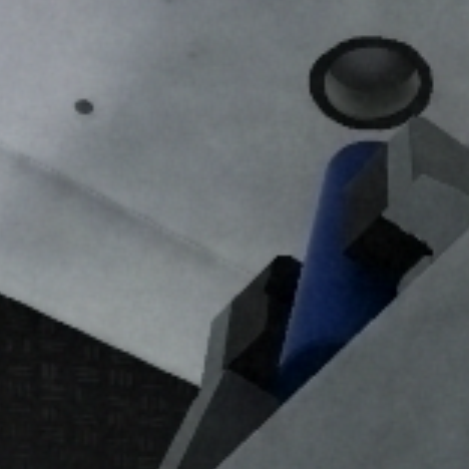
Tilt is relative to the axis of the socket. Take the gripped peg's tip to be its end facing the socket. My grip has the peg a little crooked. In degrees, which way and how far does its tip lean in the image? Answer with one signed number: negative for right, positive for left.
-4.7°
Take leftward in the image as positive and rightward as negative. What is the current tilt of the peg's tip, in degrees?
-4.7°
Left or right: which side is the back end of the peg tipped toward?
Left
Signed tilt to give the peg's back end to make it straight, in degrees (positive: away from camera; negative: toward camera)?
+14.8°
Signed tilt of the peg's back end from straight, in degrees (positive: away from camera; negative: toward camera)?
-14.8°
